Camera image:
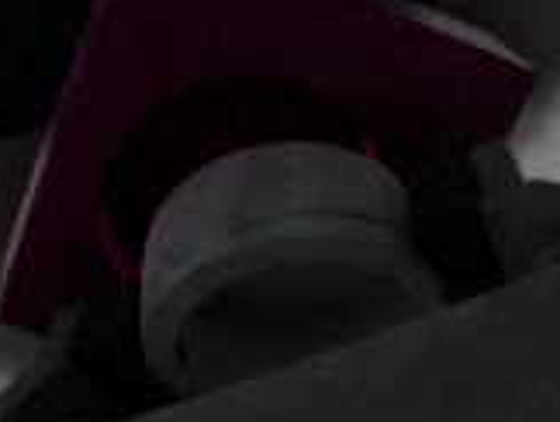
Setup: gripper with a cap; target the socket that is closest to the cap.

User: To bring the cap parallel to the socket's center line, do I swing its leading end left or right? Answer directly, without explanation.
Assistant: left
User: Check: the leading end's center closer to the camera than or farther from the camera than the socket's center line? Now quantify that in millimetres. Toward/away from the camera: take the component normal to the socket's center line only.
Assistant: 1.2 mm farther
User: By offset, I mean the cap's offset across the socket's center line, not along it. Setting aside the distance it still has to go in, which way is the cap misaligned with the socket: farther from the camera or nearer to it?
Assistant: Farther
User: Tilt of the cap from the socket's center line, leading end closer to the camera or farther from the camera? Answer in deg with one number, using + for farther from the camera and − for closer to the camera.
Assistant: -18
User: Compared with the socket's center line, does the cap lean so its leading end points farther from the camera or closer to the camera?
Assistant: closer
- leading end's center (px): [281, 234]
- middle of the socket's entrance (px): [244, 212]
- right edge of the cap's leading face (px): [410, 205]
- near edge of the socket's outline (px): [204, 82]
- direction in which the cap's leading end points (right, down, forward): [-0.14, -0.65, 0.74]
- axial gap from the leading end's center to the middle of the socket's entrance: 7.6 mm
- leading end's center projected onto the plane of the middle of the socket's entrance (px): [273, 211]
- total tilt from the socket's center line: 19°
